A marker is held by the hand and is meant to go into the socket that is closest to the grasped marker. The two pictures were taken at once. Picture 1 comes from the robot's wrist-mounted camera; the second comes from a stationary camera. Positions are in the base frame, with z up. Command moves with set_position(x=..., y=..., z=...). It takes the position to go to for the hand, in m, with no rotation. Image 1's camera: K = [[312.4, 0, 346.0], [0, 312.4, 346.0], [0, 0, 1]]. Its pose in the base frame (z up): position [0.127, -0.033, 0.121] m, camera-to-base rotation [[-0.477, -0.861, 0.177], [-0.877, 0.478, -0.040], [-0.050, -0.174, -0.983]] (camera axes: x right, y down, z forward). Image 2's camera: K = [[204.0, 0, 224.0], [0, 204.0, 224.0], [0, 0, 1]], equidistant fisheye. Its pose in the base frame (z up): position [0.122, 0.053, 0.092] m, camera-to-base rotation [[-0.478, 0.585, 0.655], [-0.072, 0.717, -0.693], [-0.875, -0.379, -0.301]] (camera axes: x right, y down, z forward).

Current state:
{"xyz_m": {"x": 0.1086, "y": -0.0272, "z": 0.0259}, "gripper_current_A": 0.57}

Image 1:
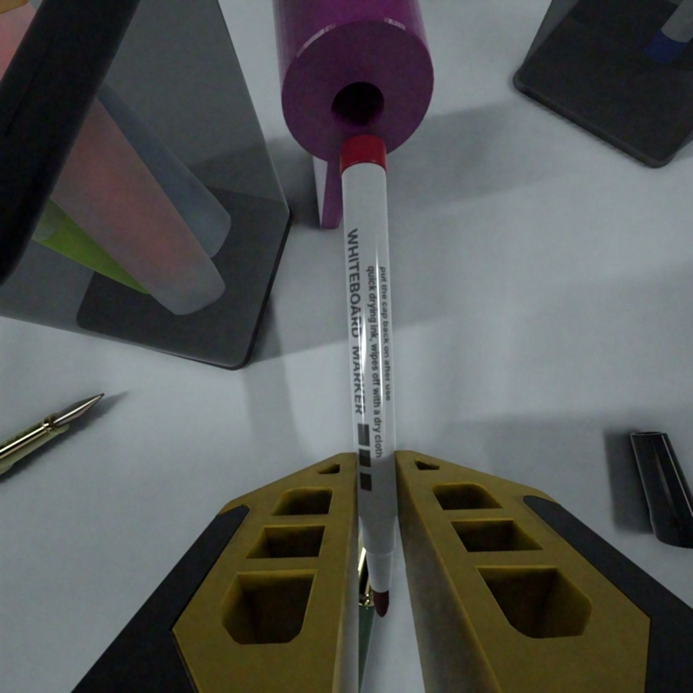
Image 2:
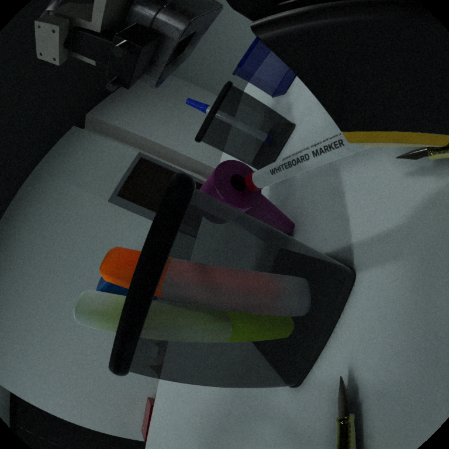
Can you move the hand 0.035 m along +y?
set_position(x=0.1086, y=0.0078, z=0.0259)
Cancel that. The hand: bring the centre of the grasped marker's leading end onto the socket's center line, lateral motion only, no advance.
set_position(x=0.1088, y=-0.0267, z=0.0330)
